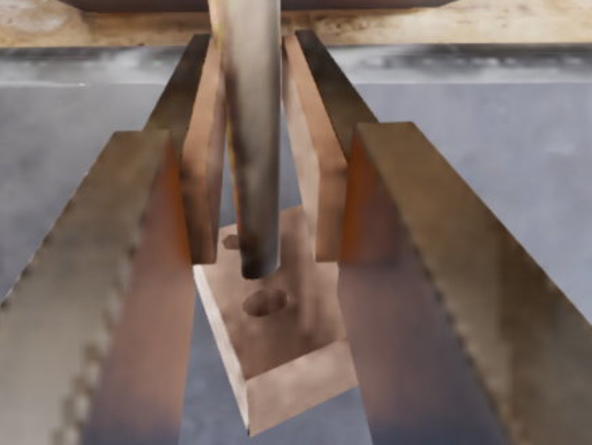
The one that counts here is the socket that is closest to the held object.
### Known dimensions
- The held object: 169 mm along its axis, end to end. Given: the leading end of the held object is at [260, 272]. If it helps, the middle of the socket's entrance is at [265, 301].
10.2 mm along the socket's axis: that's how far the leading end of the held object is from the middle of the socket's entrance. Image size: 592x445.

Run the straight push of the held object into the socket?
Not yet. Tilt the held object's rear end 3.9 degrees farther from the camera, pivoting on its leading end. Shift the held object 1.0 mm right. Then slide it straight in.
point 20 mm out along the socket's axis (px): [263, 243]
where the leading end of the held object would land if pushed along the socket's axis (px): [262, 301]
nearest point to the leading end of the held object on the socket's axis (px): [264, 272]
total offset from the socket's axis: 1.0 mm
